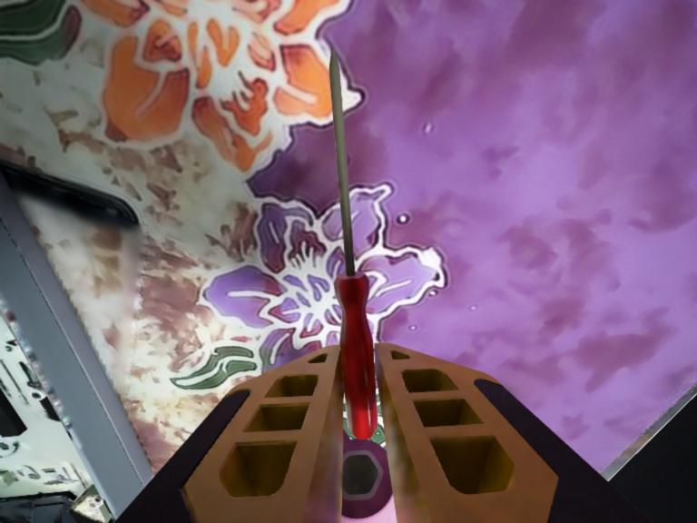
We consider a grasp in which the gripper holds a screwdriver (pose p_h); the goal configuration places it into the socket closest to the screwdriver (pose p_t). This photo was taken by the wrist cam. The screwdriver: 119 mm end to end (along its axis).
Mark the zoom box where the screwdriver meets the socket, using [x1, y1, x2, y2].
[250, 293, 480, 523]
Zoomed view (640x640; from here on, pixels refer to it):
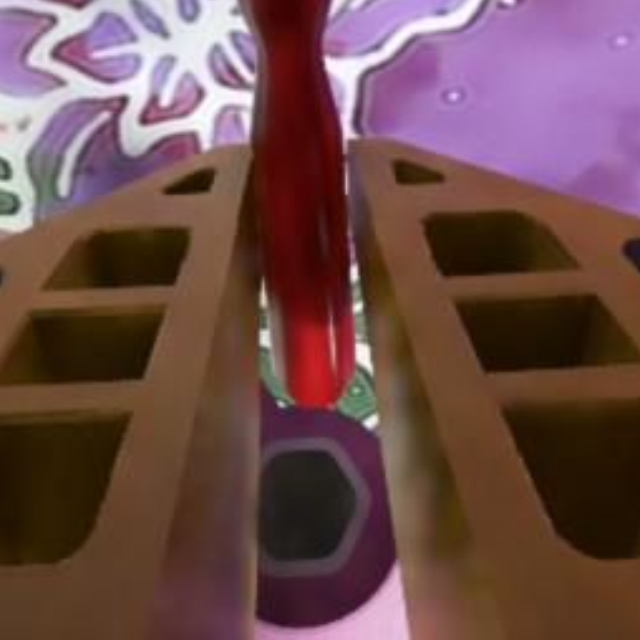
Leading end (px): [316, 385]
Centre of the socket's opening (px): [301, 501]
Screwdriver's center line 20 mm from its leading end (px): [305, 249]
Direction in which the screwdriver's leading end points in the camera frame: [0.08, 0.97, 0.22]
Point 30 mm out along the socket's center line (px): [280, 327]
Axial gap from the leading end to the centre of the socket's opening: 18.3 mm
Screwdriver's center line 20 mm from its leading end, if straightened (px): [303, 260]
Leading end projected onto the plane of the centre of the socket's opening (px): [326, 487]
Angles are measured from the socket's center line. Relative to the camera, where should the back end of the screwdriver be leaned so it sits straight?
Toward the camera
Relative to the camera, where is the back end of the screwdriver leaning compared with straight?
Away from the camera
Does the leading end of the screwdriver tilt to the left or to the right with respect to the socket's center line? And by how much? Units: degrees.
1° left
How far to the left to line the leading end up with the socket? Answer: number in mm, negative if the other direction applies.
+3.6
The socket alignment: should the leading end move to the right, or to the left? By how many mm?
3.6 mm left
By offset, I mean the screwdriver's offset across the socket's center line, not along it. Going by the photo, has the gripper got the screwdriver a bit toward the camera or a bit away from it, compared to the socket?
A bit away from the camera, 1.4 mm.
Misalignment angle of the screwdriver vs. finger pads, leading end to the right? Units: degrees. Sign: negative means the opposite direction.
+1
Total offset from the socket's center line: 3.8 mm
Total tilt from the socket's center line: 6°
